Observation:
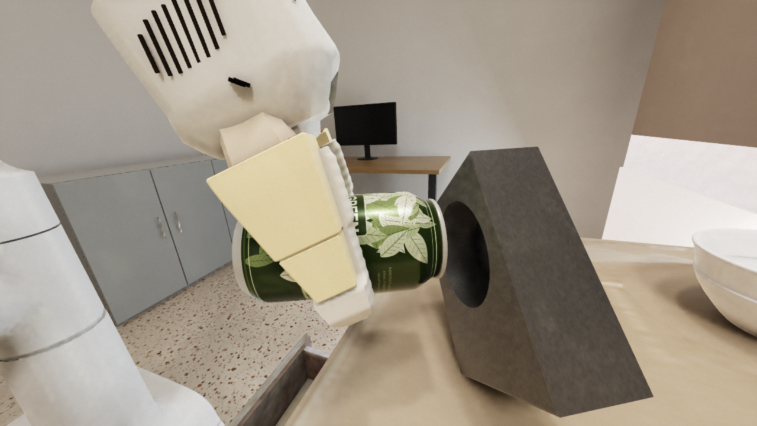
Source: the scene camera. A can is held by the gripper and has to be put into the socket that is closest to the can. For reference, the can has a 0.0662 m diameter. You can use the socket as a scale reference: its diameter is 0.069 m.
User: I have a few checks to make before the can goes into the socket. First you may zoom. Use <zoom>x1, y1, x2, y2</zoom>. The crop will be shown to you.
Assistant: <zoom>170, 30, 500, 360</zoom>
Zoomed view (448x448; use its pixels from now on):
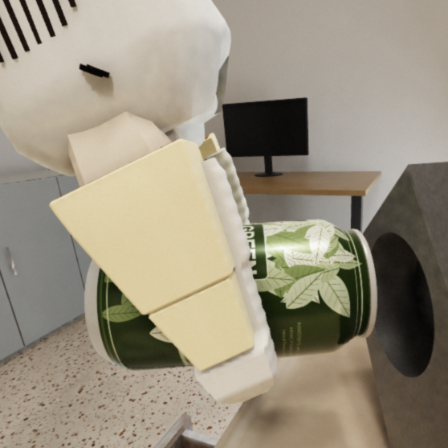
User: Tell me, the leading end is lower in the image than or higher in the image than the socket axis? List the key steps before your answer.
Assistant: Leading end at (359, 282), socket at (394, 302)
Gap along the axis ≈ 13.8 mm
Pushed straight in, it lands at (384, 279)
Its miss has a component of 24.3 px up in the image
Scale that way ≈ 2.03 px/mm
Offset = 24.3 / 2.03 = 12.0 mm
Final answer: higher
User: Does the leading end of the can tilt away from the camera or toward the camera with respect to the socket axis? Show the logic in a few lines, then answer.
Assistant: If it were straight, the can would be seen about 71° from end-on
It's seen about 74° from end-on
Its rear end leans 74 - 71 = 3° away from the camera, so its leading end points toward the camera
Final answer: toward
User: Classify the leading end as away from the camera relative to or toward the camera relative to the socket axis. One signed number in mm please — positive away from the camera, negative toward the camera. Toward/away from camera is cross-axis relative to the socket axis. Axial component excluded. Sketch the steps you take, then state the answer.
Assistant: Leading end at (359, 282), socket at (394, 302)
Gap along the axis ≈ 13.8 mm
Pushed straight in, it lands at (384, 279)
Its miss has a component of 5.9 px away from the camera
Scale that way ≈ 0.82 px/mm
Offset = 5.9 / 0.82 = 7.2 mm
Final answer: 7.2
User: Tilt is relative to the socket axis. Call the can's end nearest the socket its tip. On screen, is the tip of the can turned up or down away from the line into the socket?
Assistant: down
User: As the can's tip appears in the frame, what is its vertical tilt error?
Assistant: Tip tilted down
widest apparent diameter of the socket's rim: 147 px
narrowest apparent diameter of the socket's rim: 62 px
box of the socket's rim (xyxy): [367, 232, 434, 377]
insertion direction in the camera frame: [0.99, -0.09, 0.13]
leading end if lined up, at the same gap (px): (367, 306)
